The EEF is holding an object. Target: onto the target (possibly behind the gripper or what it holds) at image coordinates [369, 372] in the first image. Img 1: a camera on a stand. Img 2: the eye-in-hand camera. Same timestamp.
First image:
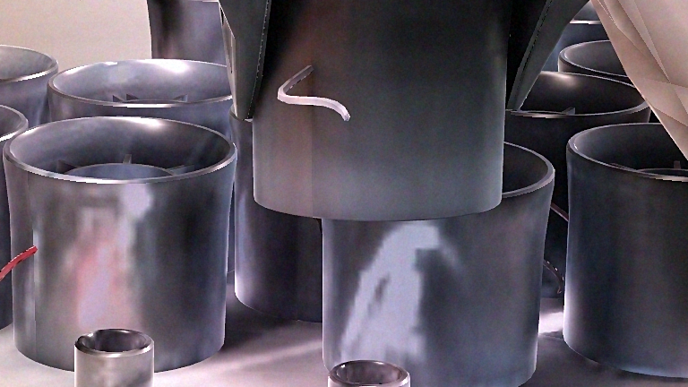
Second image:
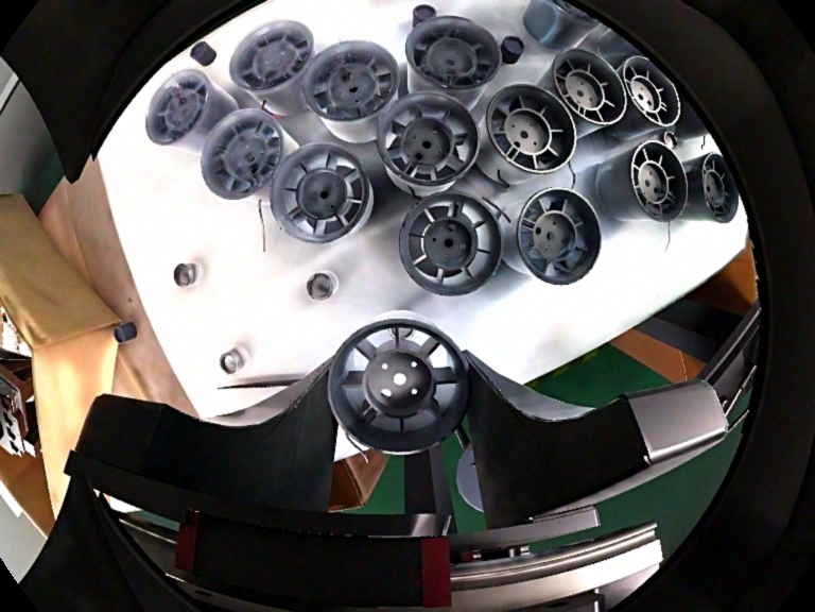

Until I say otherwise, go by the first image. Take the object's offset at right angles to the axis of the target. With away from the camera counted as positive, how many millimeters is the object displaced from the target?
-6 mm
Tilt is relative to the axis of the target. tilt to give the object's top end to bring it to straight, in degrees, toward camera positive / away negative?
+6°
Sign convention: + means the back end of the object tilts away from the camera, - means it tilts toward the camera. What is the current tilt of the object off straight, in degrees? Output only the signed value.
+6
